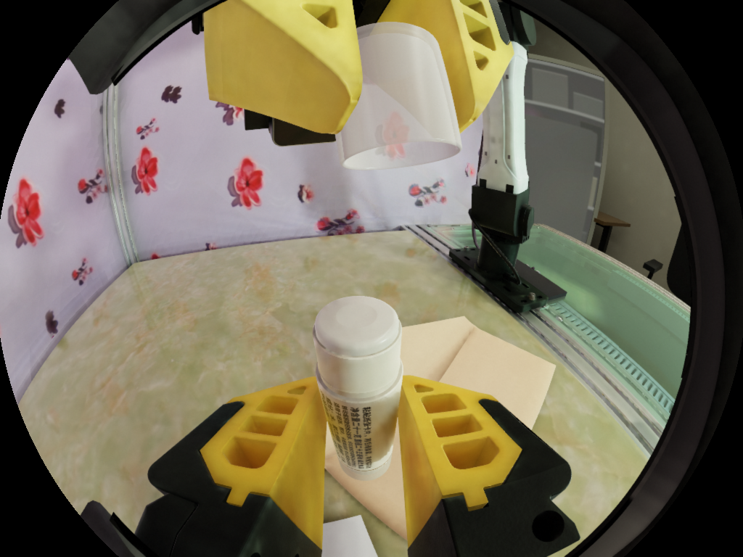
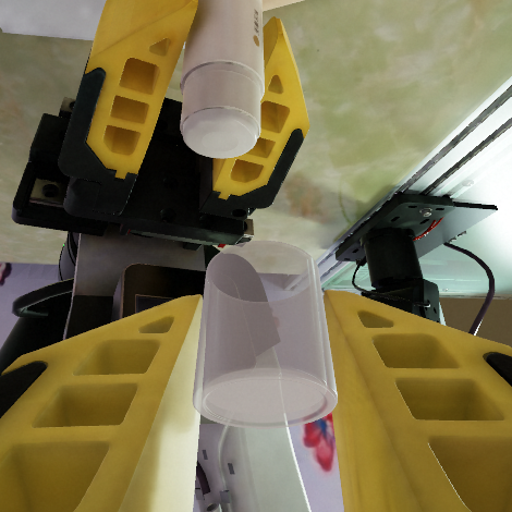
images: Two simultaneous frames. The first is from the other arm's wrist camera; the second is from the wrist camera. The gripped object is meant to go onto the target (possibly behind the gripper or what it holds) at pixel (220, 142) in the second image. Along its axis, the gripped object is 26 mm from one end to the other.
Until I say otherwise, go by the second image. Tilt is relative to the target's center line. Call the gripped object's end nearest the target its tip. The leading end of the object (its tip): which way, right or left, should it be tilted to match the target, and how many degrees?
Left, 2°

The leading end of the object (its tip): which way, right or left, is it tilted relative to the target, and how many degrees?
Right, 2°

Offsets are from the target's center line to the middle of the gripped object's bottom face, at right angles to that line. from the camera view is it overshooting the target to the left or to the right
to the right

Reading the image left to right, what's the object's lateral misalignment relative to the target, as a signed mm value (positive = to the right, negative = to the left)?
+10.1 mm

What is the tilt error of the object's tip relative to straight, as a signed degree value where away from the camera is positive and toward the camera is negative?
+16°
